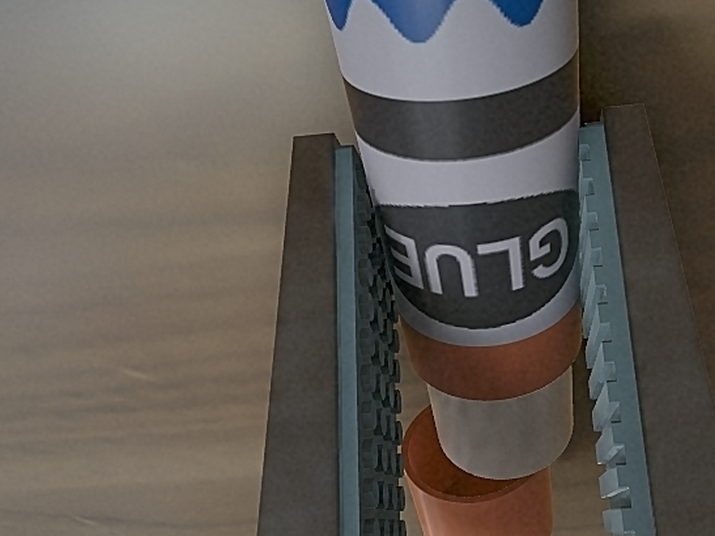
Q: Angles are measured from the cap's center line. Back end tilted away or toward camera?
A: toward
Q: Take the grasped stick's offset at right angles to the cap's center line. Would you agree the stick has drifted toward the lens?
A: Yes
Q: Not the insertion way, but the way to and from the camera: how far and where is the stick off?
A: 2.5 mm too close to the camera
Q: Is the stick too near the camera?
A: Yes
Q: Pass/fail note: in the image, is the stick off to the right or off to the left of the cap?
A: Off to the right
